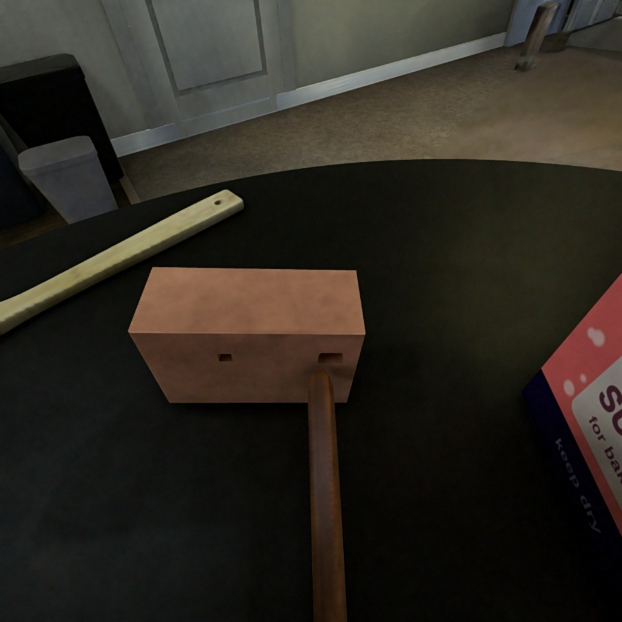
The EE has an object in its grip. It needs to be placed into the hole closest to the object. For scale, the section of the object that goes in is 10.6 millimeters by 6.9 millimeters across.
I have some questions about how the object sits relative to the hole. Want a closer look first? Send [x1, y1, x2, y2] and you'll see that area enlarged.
[270, 330, 400, 460]
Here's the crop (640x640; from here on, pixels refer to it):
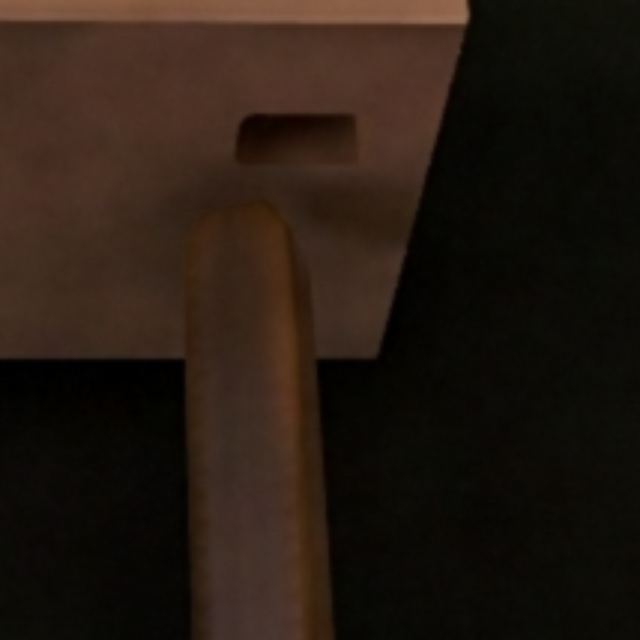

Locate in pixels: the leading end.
[243, 214]

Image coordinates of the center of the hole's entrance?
[303, 139]

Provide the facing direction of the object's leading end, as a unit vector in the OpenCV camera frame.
[-0.03, -0.82, 0.57]

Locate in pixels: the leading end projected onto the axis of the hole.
[305, 176]

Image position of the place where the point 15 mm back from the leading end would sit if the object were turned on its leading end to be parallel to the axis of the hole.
[250, 372]

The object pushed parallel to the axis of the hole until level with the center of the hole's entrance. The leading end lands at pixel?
[242, 178]

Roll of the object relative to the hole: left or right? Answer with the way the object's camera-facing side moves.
left

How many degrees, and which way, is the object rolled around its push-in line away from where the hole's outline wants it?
23° counterclockwise.

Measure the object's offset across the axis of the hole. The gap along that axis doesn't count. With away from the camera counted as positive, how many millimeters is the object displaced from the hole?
6 mm

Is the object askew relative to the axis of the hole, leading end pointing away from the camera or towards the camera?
towards
